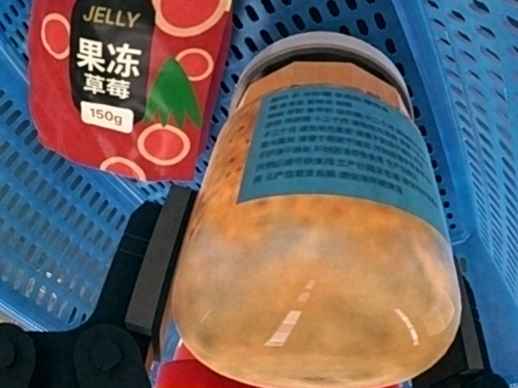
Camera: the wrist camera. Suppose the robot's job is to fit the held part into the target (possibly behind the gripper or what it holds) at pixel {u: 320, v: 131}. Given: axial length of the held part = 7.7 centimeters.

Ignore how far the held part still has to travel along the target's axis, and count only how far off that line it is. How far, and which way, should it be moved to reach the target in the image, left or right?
0.6 mm left

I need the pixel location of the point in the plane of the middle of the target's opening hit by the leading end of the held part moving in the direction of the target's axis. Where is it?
(322, 122)

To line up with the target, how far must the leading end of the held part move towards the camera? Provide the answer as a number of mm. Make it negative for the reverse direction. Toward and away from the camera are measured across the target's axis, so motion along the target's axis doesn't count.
-4.0

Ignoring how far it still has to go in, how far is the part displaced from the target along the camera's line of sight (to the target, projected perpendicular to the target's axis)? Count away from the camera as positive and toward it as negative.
-4.0 mm

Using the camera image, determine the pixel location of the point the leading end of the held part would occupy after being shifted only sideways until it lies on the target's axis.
(319, 150)

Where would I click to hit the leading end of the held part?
(321, 141)

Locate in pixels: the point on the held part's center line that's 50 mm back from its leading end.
(317, 272)

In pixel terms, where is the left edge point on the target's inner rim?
(234, 128)

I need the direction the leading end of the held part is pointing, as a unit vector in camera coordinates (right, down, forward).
[0.01, -0.72, 0.69]

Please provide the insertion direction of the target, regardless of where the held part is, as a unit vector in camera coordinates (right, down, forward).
[0.01, -0.71, 0.71]

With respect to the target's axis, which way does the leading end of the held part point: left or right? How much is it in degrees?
Left, 0.3°

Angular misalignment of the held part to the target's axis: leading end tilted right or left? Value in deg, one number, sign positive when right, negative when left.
-0.3

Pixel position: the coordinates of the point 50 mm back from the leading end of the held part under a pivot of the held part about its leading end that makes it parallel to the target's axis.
(316, 269)

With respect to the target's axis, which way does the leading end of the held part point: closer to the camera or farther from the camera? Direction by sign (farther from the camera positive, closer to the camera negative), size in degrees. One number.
-1.4
